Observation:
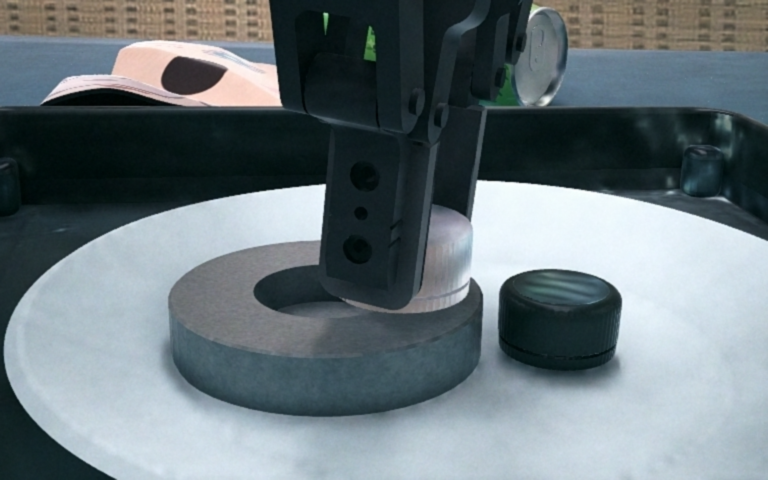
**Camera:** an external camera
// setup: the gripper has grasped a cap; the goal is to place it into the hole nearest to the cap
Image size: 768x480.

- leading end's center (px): (400, 288)
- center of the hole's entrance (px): (326, 289)
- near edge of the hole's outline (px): (324, 318)
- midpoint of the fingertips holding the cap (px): (399, 243)
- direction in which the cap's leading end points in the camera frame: [-0.01, 0.95, 0.32]
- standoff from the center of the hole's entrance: 2.9 mm
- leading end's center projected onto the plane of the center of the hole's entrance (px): (400, 299)
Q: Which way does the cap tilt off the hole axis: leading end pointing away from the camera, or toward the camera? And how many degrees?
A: 0 degrees
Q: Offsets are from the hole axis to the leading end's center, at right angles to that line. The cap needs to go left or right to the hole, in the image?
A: Left
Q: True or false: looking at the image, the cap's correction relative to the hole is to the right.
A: False
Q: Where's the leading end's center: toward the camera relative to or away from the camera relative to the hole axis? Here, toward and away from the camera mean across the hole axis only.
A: toward
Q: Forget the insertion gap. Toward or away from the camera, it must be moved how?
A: Away from the camera
